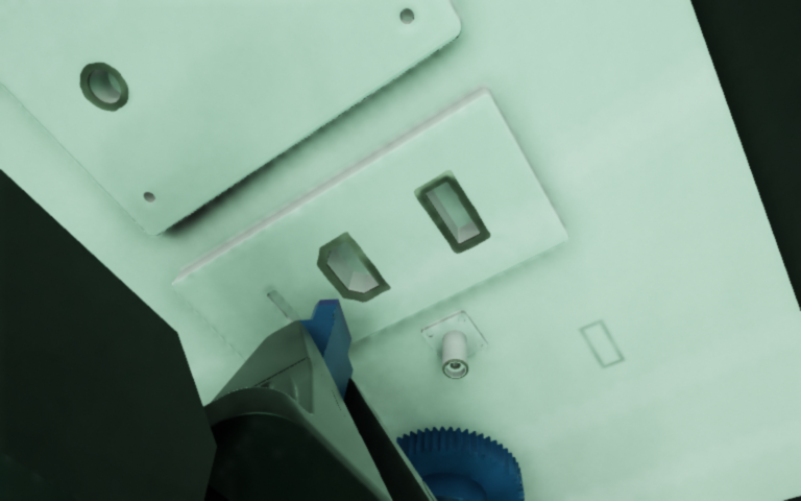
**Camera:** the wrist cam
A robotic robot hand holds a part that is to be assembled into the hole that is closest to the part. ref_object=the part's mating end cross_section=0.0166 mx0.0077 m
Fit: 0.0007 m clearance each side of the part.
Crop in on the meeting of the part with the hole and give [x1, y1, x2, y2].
[250, 240, 410, 400]
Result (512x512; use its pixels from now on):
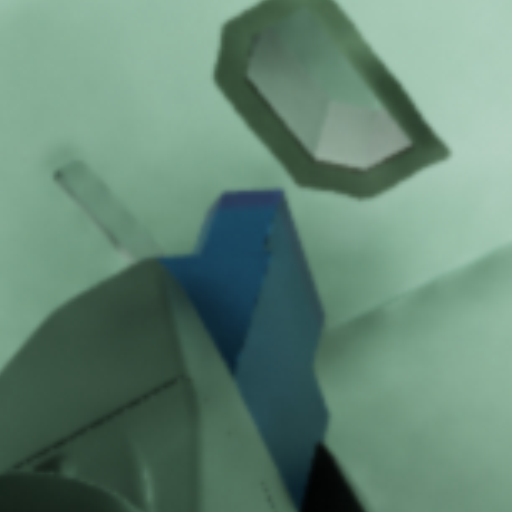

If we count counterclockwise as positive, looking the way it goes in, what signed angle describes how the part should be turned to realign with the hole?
21°

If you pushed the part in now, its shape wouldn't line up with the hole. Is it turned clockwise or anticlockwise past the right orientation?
It's turned clockwise past it.

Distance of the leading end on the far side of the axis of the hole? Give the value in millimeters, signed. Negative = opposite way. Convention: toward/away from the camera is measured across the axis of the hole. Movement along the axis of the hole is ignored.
10.4

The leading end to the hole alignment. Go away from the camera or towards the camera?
towards

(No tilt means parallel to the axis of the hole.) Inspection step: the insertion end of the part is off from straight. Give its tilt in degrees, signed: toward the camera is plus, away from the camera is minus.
7°

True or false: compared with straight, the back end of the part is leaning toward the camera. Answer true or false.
false

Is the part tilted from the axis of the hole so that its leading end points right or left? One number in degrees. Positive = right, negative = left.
1

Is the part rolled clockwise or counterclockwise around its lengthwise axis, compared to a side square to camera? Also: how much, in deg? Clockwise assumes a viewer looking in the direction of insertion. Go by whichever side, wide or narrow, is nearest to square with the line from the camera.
27° counterclockwise
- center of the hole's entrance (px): [318, 99]
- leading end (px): [265, 256]
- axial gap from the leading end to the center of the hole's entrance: 12.2 mm
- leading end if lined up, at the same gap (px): [297, 172]
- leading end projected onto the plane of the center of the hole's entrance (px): [287, 181]
